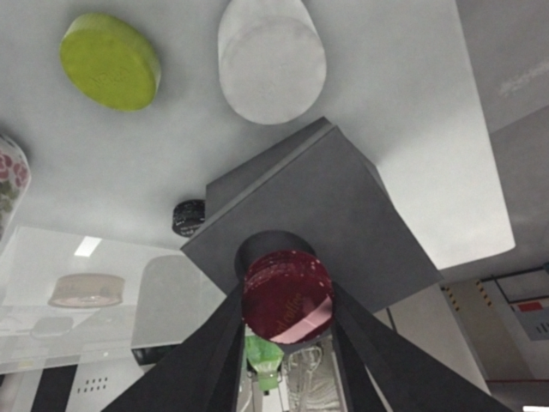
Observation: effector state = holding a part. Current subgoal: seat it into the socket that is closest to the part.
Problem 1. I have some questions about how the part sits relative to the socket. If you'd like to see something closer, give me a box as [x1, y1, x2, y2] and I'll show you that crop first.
[180, 140, 410, 370]
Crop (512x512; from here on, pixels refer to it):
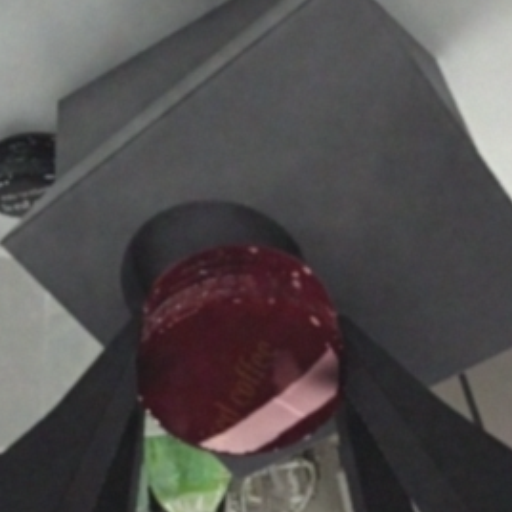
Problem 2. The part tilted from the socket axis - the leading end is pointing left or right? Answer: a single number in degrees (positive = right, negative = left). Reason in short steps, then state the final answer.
Leading end at (237, 318)
10 mm back along its center line: (239, 355)
If it were straight, that would be at (235, 353)
The difference has a component of 5.0 px right
At about 5.37 px/mm, that's 5.0 / 5.37 = 0.9 mm
Its tail end leans asin(0.9 / 10) = 5° that way, so its leading end points left
Final answer: -5
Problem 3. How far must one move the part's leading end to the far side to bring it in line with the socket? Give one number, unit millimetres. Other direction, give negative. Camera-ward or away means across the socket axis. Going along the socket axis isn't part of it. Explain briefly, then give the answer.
Leading end at (237, 318), socket at (213, 285)
Gap along the axis ≈ 11.4 mm
Pushed straight in, it lands at (240, 285)
Its miss has a component of 4.1 px to the near side
Scale that way ≈ 3.73 px/mm
Offset = 4.1 / 3.73 = 1.1 mm
Final answer: 1.1
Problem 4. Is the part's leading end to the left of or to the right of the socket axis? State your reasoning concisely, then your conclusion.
Leading end at (237, 318), socket at (213, 285)
Gap along the axis ≈ 11.4 mm
Pushed straight in, it lands at (240, 285)
Its miss has a component of 26.2 px right
Scale that way ≈ 4.42 px/mm
Offset = 26.2 / 4.42 = 5.9 mm
Final answer: Right
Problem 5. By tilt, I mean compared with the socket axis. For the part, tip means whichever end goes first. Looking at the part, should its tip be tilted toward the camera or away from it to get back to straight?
away
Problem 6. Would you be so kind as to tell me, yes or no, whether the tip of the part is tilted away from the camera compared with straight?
No
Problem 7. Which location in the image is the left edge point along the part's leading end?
(144, 311)
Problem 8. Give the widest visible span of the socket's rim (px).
191
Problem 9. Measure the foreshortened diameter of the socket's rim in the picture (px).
160
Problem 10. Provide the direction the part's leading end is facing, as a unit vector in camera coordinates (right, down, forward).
[0.01, -0.39, 0.92]
